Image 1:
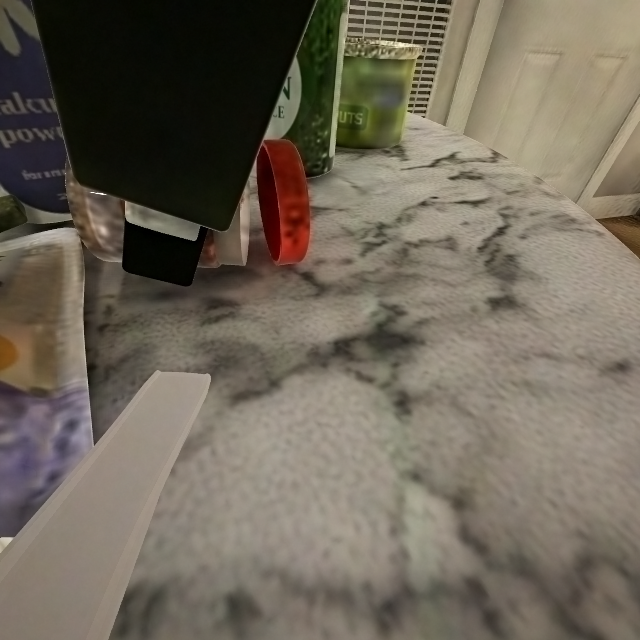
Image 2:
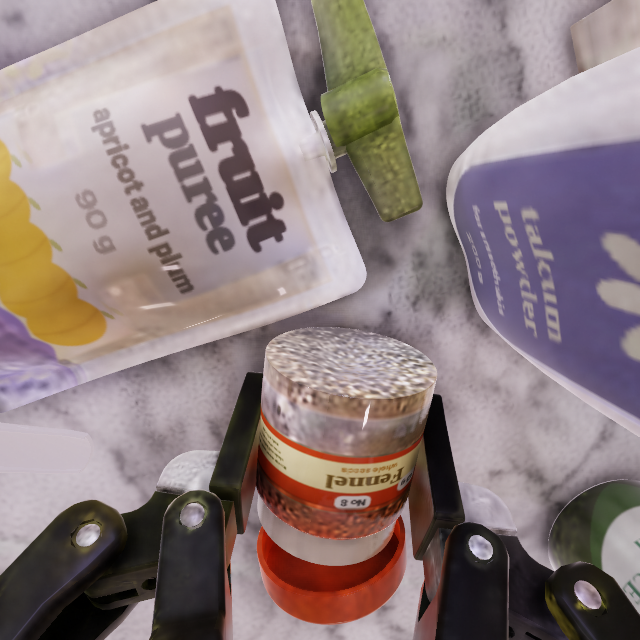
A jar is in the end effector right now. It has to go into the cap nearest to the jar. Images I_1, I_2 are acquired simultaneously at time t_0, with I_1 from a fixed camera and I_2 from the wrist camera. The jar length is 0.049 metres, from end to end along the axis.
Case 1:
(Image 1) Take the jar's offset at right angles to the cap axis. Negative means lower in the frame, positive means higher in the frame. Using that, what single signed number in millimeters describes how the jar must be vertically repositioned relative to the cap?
+1 mm

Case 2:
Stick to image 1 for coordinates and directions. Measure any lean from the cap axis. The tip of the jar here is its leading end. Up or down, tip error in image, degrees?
Down 9°

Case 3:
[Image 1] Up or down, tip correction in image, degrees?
Up 9°

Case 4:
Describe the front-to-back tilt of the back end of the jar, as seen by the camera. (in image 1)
Leaning away from the camera
